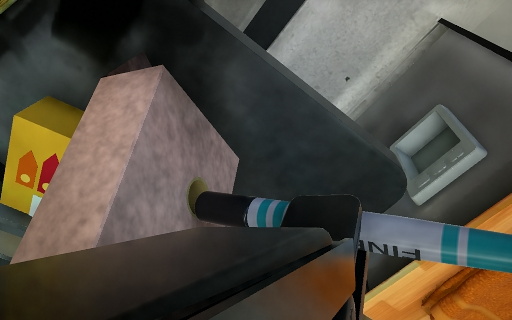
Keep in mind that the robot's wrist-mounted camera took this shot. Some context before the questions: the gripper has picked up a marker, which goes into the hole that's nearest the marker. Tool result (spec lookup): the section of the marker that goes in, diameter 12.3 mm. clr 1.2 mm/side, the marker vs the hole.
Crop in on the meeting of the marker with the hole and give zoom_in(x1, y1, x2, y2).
zoom_in(120, 110, 310, 300)
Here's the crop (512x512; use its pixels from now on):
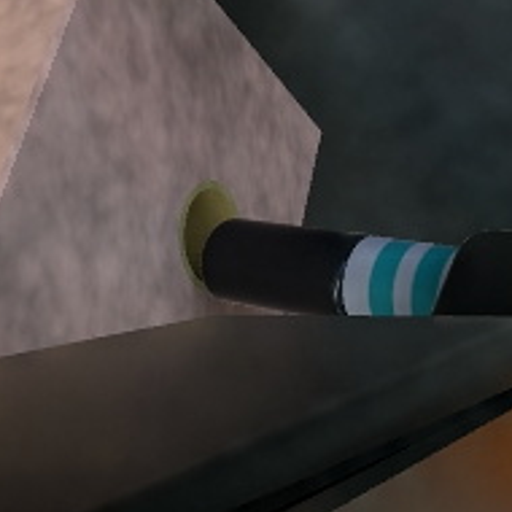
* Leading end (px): x=223, y=258
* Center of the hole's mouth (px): x=211, y=236
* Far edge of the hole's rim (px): x=237, y=235
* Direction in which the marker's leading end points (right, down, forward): [-0.83, -0.04, 0.56]
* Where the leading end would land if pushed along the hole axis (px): x=195, y=258

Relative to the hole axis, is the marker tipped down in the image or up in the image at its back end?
Down

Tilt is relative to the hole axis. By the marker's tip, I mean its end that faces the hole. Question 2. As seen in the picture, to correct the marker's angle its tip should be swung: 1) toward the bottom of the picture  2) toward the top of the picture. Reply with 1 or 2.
1

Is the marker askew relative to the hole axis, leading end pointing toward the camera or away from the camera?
Away

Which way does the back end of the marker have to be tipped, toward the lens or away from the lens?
Away from the lens

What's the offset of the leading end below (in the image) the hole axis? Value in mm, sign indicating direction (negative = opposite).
+3

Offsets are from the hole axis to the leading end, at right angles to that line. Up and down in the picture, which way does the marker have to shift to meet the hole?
Up

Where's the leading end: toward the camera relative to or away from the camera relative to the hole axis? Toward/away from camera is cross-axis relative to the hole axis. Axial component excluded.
Toward

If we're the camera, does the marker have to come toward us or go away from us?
away from us
